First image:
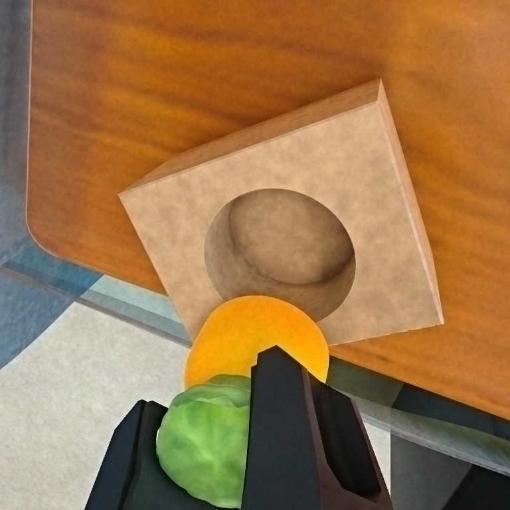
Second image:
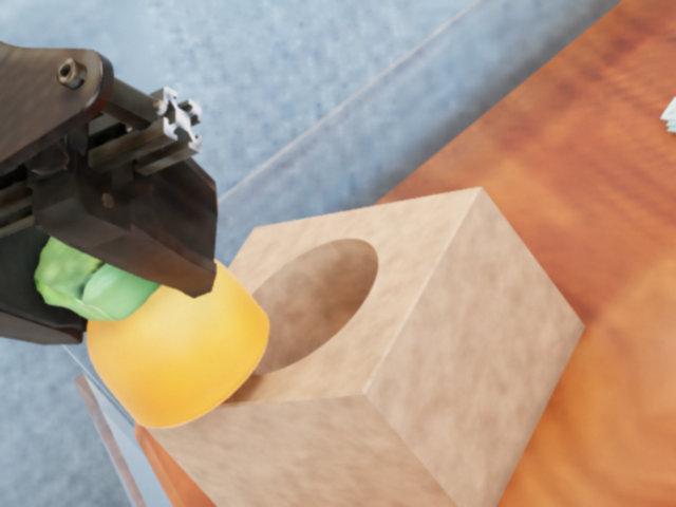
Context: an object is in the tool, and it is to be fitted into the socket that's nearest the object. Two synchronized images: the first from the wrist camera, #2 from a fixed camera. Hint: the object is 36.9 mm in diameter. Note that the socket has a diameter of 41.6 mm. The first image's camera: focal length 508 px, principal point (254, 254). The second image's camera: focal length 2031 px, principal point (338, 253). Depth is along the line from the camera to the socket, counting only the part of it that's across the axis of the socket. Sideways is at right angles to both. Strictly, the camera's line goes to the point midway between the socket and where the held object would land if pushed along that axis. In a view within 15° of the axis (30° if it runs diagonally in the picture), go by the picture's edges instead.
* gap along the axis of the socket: 5 mm
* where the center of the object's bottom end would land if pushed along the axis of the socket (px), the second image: (217, 386)
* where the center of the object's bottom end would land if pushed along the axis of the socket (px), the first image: (268, 340)
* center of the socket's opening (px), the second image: (300, 305)
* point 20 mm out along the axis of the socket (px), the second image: (248, 242)
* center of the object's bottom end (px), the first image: (264, 350)
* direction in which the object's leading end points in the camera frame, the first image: [0.23, -0.40, 0.89]
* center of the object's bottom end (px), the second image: (203, 370)
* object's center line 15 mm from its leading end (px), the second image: (164, 323)
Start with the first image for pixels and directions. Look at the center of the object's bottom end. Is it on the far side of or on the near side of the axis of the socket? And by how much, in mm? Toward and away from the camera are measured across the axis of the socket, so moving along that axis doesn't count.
25 mm to the far side
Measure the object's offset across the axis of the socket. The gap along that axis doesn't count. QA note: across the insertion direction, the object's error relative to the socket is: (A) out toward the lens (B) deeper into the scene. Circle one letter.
B
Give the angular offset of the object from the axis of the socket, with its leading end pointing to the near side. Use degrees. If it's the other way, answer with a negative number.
-1
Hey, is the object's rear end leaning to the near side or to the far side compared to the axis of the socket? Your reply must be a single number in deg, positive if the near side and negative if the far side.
1
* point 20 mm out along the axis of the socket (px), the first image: (260, 299)
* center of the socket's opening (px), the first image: (277, 262)
